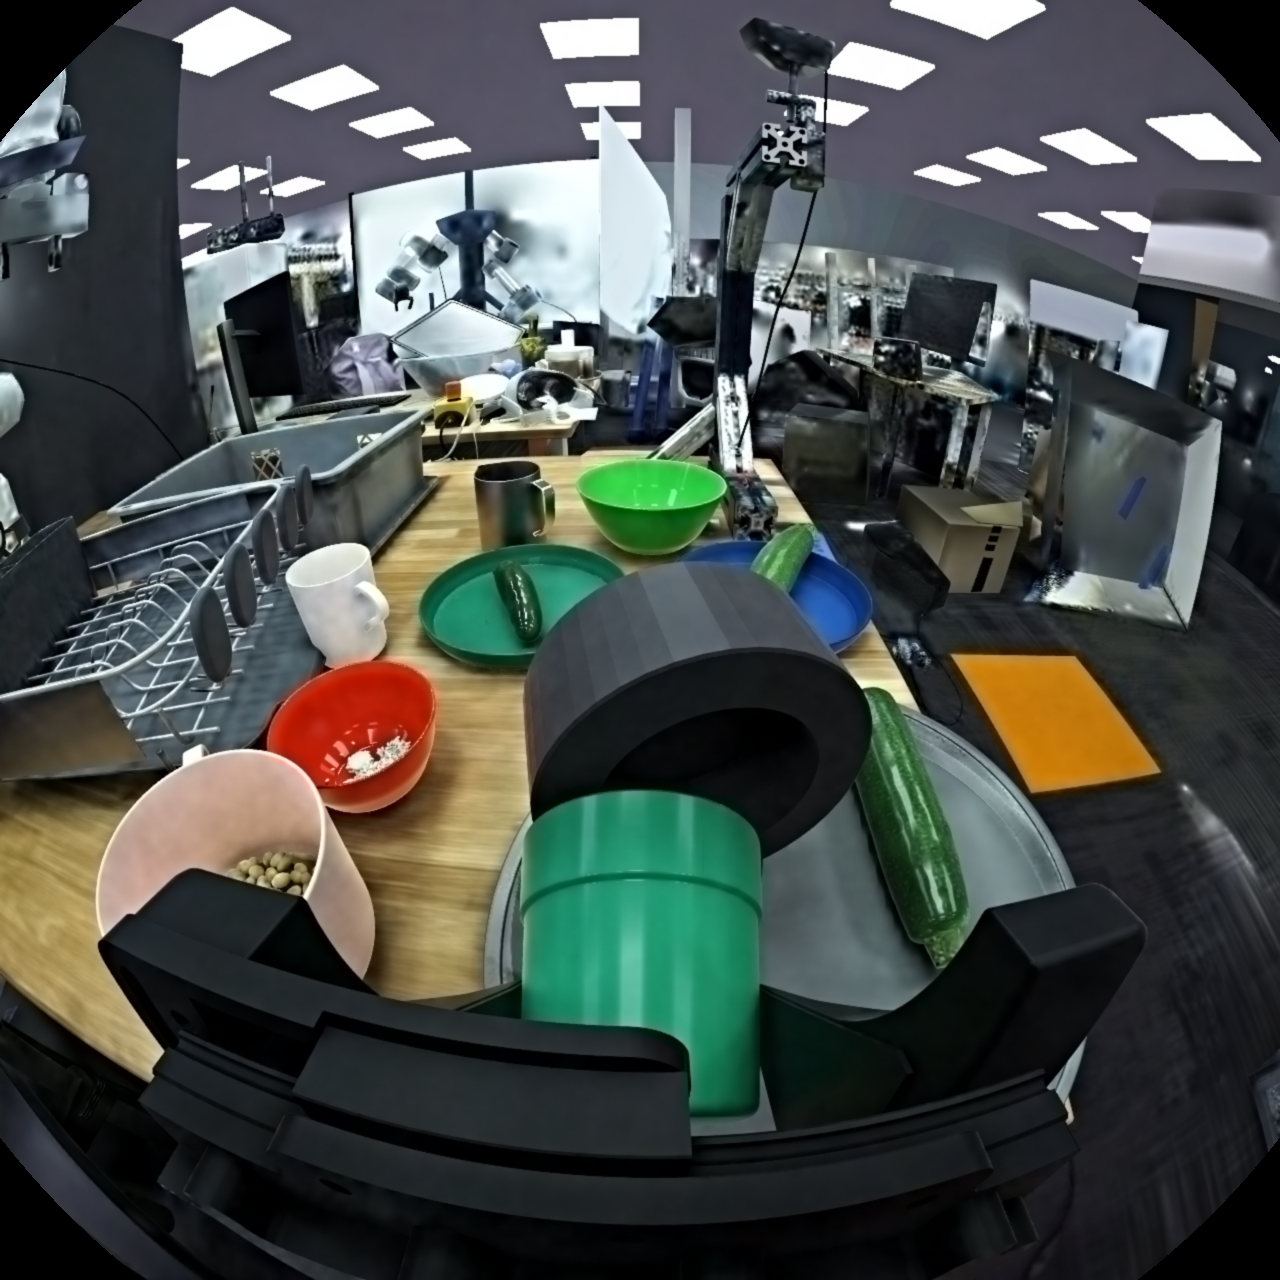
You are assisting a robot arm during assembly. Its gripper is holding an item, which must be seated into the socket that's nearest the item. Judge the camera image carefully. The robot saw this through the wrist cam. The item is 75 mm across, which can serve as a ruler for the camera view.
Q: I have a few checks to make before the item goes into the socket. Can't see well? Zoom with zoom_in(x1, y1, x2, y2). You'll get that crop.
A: zoom_in(280, 520, 980, 1220)
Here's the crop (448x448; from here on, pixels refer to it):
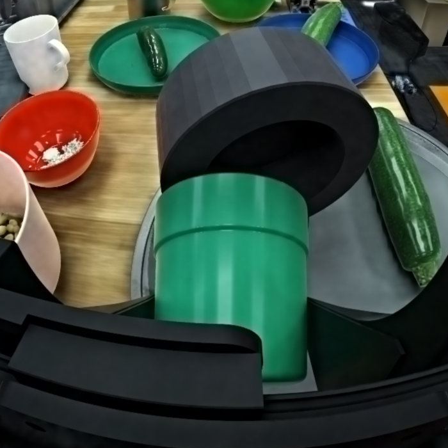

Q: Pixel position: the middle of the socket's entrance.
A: [276, 175]

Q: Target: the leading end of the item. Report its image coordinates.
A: [231, 216]

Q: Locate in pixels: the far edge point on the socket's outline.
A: [283, 211]

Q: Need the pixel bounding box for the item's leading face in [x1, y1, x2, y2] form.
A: [155, 171, 306, 248]

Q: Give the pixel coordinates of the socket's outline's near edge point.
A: [266, 125]

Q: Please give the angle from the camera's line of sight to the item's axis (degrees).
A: 60°

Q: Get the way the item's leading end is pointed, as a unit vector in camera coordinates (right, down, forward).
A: [0.01, -0.61, 0.80]

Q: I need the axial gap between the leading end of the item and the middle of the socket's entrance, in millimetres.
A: 13.3 mm

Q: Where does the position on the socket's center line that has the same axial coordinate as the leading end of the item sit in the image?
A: [284, 195]

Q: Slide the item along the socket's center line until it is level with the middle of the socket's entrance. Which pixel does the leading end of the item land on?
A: [226, 195]

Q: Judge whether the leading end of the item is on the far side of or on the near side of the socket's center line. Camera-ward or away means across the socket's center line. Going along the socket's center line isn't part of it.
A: far side

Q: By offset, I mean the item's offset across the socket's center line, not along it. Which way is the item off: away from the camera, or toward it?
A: away
